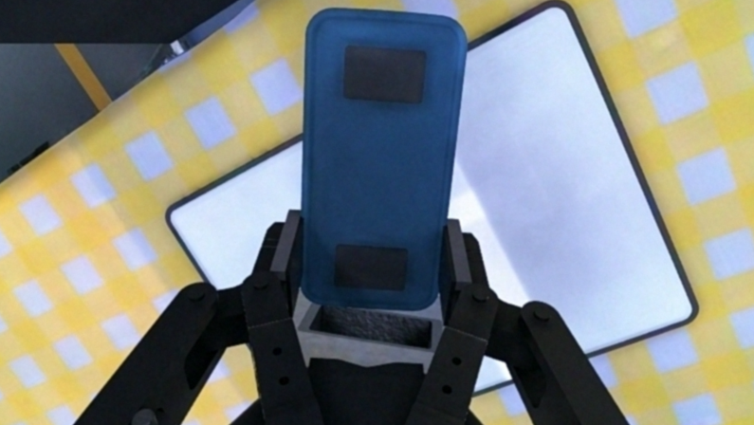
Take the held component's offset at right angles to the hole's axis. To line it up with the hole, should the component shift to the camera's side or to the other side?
the other side

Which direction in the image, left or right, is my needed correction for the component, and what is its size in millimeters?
Right, 3.2 mm

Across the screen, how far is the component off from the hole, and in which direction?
3.2 mm to the left

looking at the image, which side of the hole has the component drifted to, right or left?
left

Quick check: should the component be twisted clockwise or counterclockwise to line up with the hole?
clockwise

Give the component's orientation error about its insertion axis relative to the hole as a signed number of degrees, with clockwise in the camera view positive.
-8°

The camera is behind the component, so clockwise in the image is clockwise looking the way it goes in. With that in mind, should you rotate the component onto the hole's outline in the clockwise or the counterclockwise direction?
Rotate it in the clockwise direction.
